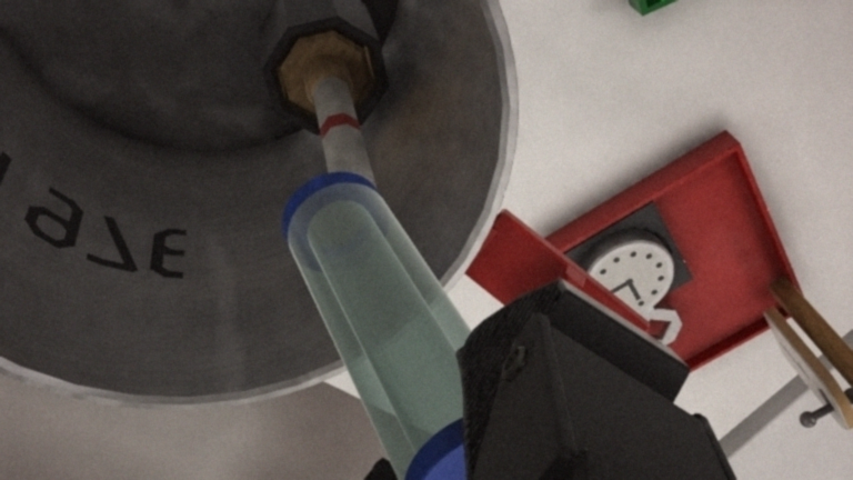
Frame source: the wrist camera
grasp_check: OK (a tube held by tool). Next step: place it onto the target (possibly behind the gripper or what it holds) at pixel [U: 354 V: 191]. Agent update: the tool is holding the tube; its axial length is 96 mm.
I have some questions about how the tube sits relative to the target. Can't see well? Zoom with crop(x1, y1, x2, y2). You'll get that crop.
crop(230, 100, 440, 310)
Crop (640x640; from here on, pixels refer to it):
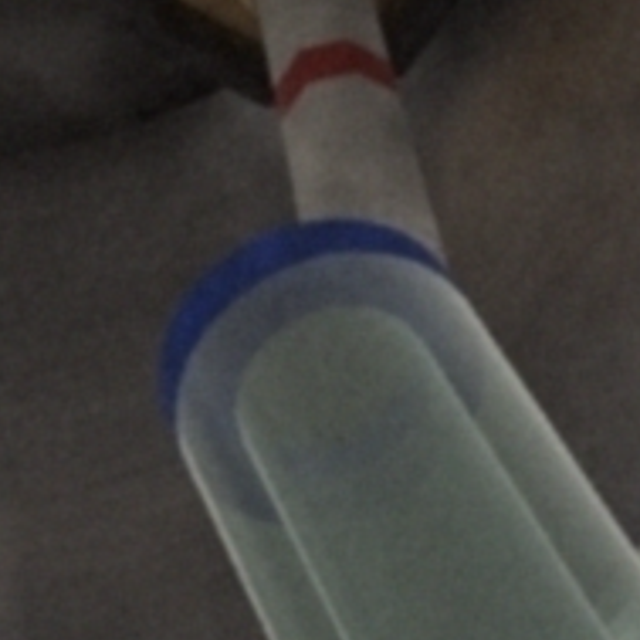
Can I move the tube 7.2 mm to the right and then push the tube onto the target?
No. Tilt the tube's back end 11° to the left and 3° toward the viewer, pivoting on its leading end. Then make that move, and push it straight on.
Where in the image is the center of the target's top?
(380, 280)
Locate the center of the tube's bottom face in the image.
(313, 357)
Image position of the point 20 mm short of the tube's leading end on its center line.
(384, 482)
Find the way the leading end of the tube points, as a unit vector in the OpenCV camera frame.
[-0.37, -0.53, 0.76]
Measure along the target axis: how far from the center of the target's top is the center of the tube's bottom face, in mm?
9.0 mm
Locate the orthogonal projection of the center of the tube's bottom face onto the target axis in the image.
(392, 331)
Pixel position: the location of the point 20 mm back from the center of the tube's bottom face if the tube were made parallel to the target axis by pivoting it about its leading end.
(337, 485)
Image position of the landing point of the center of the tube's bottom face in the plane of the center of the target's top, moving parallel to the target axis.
(304, 305)
